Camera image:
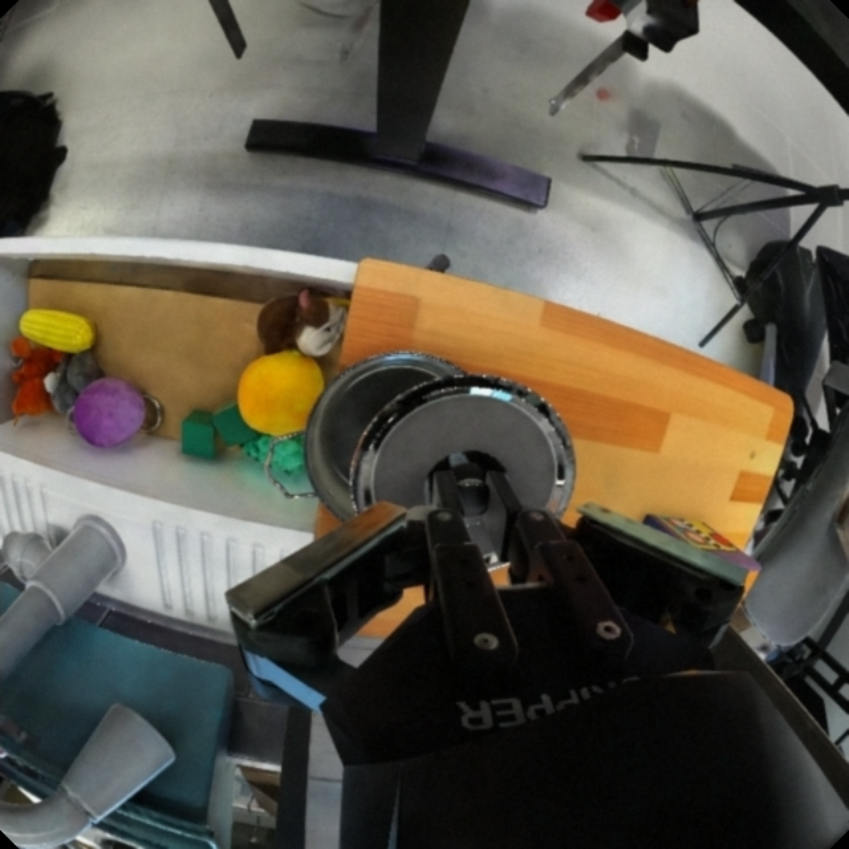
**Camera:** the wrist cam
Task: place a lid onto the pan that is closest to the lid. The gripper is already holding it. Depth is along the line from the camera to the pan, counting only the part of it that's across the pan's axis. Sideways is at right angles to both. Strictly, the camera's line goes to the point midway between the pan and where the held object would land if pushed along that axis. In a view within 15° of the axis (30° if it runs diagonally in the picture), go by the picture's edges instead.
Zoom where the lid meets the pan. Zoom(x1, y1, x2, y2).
zoom(140, 200, 670, 730)
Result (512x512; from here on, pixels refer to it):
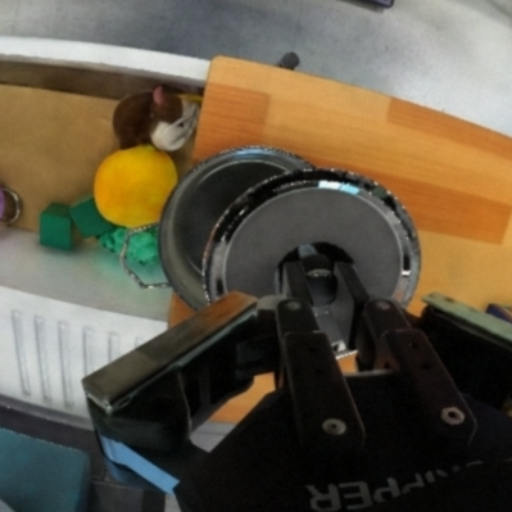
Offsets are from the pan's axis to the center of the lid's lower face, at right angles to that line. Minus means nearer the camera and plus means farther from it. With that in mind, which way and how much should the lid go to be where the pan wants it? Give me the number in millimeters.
-13.0 mm
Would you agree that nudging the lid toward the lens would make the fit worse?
No
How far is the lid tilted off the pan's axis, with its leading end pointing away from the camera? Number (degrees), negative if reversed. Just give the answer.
-3
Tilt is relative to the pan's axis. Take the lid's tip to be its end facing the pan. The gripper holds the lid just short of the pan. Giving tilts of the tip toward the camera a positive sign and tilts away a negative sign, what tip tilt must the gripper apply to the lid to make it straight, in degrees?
-3°
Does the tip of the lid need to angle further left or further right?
Further left
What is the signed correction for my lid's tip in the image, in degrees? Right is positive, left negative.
-6°
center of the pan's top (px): (254,245)
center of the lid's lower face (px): (314,276)
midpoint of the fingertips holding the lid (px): (316,280)
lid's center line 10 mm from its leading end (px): (318,287)
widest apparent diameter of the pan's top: 193 px
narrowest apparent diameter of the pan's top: 182 px
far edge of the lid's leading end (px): (343,354)
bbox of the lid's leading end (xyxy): [204, 167, 418, 360]
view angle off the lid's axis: 30°
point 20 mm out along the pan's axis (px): (258,259)
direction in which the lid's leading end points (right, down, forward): [-0.05, -0.34, 0.94]
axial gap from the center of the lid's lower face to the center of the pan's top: 31.0 mm
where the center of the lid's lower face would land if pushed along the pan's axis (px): (301,252)
